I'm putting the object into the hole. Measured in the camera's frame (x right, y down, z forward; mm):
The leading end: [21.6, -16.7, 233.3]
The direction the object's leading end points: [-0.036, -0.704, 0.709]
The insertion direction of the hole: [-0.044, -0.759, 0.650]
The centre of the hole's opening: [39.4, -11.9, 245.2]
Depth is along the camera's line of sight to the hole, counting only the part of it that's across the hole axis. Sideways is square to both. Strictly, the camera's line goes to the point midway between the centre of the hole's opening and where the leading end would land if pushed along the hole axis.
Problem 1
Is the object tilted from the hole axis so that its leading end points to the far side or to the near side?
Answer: far side

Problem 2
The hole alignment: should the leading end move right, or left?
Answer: right

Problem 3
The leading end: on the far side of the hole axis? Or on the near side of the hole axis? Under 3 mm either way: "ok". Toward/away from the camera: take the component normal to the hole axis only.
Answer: near side

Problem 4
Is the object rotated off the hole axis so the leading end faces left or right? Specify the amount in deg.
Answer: 1° left
